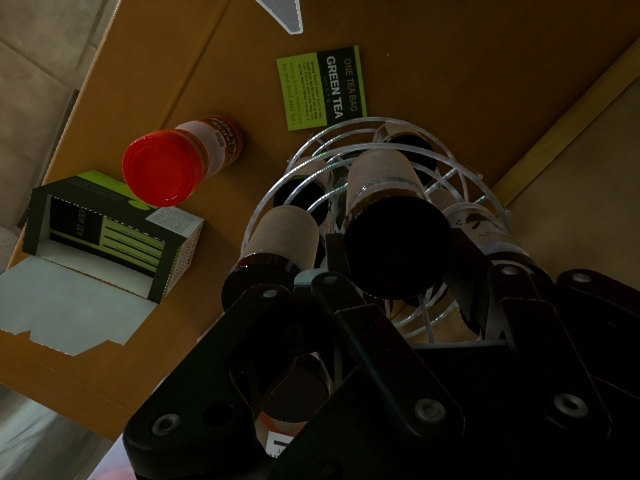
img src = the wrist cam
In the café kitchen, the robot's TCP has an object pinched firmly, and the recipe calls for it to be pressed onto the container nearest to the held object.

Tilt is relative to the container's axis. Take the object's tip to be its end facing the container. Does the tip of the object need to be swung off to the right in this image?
Yes.
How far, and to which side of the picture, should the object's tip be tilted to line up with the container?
6.3° to the right
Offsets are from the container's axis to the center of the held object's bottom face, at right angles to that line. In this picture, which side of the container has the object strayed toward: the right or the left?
It has strayed toward the left.
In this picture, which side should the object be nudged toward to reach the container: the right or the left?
It should be nudged toward the right.
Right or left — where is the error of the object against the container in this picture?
Left
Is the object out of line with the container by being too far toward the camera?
Yes
